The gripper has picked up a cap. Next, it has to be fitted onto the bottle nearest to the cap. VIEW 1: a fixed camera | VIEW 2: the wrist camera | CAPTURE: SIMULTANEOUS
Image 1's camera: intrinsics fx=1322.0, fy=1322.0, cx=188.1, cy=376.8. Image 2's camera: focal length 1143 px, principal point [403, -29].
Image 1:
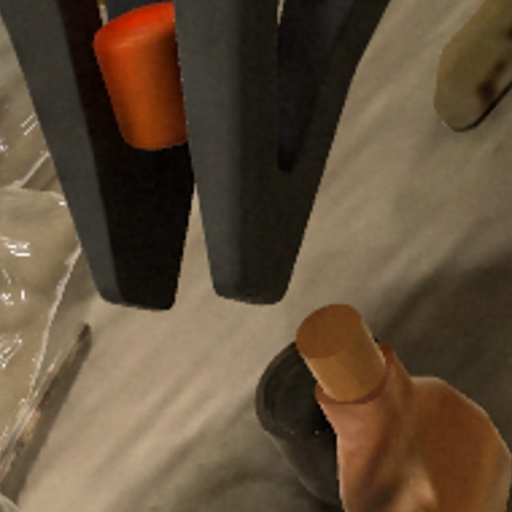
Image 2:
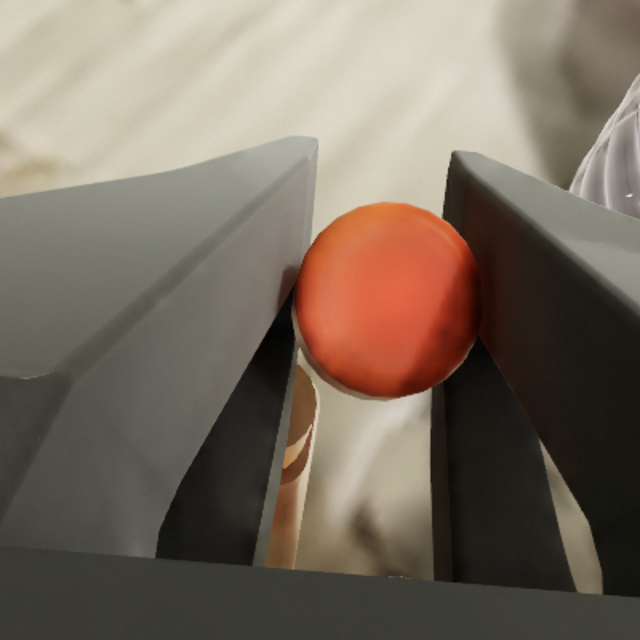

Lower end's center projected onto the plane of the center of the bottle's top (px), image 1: [295, 317]
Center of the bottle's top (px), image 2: [269, 402]
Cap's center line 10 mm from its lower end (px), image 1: [150, 48]
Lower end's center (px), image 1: [176, 128]
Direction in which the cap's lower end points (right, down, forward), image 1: [0.29, 0.81, 0.51]
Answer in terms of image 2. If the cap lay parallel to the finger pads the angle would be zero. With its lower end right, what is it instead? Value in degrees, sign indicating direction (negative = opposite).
-1
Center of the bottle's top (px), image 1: [327, 330]
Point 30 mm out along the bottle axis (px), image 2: [301, 288]
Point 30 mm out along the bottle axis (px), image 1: [231, 170]
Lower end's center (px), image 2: [378, 308]
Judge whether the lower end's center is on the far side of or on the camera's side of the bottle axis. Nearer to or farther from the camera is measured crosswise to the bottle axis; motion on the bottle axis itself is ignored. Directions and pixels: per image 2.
Camera's side
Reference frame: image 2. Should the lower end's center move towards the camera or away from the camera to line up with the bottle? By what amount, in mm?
1.6 mm away
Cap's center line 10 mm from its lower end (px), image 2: [387, 299]
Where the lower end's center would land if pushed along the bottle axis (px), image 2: [321, 439]
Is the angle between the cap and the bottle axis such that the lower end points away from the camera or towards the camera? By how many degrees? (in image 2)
18 degrees away
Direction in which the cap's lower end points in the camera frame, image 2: [-0.08, 0.34, 0.94]
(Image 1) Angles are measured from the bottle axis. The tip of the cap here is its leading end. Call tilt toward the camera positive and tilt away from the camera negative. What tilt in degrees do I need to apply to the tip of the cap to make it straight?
-12°
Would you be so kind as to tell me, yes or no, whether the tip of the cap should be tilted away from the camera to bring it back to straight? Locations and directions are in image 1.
Yes
